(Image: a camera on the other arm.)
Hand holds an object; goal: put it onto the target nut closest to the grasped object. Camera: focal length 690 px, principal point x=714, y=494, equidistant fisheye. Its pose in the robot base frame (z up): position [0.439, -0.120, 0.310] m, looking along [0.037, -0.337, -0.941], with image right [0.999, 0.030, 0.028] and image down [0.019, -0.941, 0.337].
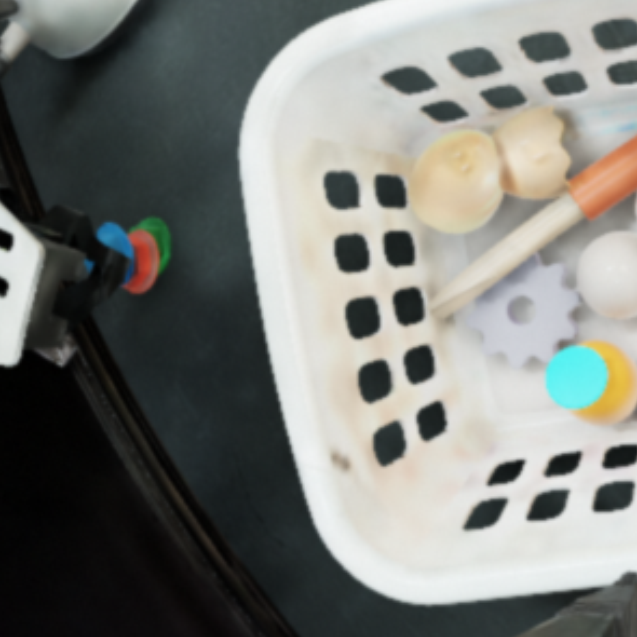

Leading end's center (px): x=115, y=254
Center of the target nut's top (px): x=123, y=263
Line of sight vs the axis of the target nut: 46°
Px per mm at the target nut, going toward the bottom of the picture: 1.9
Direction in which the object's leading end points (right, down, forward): [0.08, -0.57, 0.82]
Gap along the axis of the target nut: 9 mm
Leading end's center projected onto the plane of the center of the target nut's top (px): x=126, y=253
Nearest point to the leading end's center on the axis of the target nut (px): x=112, y=264
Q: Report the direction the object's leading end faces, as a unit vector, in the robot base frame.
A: [0.10, 0.27, -0.96]
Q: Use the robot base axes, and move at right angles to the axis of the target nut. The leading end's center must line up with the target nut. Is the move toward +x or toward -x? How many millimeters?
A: 3 mm -x
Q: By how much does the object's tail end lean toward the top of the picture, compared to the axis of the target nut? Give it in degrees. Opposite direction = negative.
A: -16
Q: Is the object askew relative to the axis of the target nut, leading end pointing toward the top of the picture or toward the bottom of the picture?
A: Up
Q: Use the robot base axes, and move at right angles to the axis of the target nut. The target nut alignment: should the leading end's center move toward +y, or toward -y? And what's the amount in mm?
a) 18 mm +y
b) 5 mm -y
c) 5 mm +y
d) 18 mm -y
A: b
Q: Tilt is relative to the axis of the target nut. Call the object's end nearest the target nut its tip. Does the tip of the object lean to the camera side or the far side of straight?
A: It leans to the camera side, by 5°.
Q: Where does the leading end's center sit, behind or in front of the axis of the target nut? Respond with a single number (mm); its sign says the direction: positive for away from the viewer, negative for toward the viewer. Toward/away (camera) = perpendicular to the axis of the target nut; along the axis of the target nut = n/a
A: -2
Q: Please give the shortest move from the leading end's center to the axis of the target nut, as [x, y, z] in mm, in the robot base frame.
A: [-2.7, -5.2, 0.0]
